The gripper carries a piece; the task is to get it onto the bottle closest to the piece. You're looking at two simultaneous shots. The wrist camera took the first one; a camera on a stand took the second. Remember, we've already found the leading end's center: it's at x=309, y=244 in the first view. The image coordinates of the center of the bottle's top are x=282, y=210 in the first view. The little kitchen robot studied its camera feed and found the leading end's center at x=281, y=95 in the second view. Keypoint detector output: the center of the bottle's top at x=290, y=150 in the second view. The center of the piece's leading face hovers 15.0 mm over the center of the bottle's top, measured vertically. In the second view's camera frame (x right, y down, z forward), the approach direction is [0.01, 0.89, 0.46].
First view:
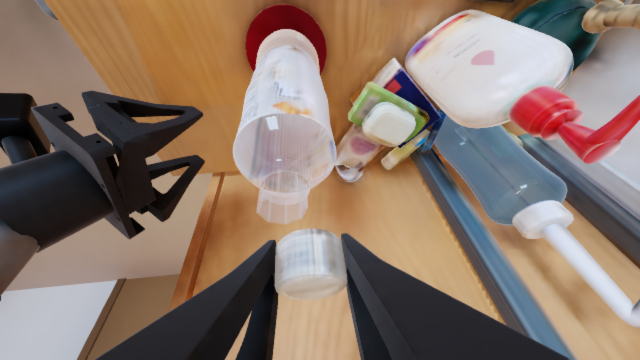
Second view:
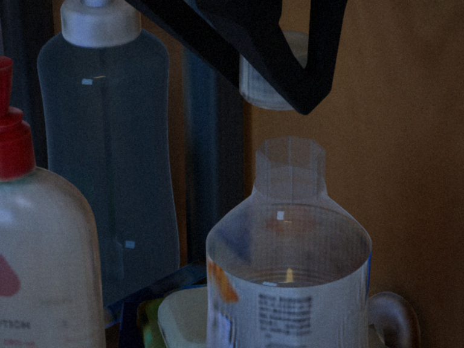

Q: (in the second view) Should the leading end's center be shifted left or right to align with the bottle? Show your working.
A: Leading end at x=281, y=95, bottle at x=290, y=150
Gap along the axis ≈ 15.0 mm
Pushed straight on, it lands at x=280, y=133
Its miss has a component of 10.3 px left
Scale that way ≈ 2.86 px/mm
Offset = 10.3 / 2.86 = 3.6 mm
=> right
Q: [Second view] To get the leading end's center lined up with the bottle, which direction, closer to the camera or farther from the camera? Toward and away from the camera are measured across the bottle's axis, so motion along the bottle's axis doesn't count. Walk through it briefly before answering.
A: The second view: leading end at x=281, y=95, bottle at x=290, y=150
The first view: leading end at x=309, y=244, bottle at x=282, y=210
Let g be the gap along the axis, d the offset away from the second view's camera, and s the offset to the right in the second view
s ≈ -3.6 mm
In the second view it looks 19.2 mm out along the axis: 0.89 g + 0.45 d = 19.2
In the first view it looks 12.4 mm across the axis (right is positive): 0.79 d - 0.61 s = 12.4
Solving: g = 15.0 mm, d = 12.9 mm
=> closer
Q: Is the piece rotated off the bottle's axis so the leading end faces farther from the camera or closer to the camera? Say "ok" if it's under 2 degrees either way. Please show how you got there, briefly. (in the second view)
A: Leading end at x=281, y=95
10 mm back along its center line: x=281, y=68
If it were straight, that would be at x=281, y=68
The difference has a component of 0.0 px closer to the camera
At about 1.14 px/mm, that's 0.0 / 1.14 = 0.0 mm
Its back end leans asin(0.0 / 10) = 0° that way
=> ok
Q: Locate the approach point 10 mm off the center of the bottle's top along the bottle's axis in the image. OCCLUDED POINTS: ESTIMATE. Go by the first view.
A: x=281, y=228
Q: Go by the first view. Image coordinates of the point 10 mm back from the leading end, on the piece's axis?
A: x=310, y=265
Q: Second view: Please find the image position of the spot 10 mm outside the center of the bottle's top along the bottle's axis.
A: x=291, y=124
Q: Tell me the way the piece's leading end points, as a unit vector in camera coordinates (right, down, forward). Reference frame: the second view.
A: [0.01, 0.88, 0.47]
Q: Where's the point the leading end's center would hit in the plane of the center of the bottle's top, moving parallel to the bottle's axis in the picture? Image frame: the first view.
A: x=307, y=216
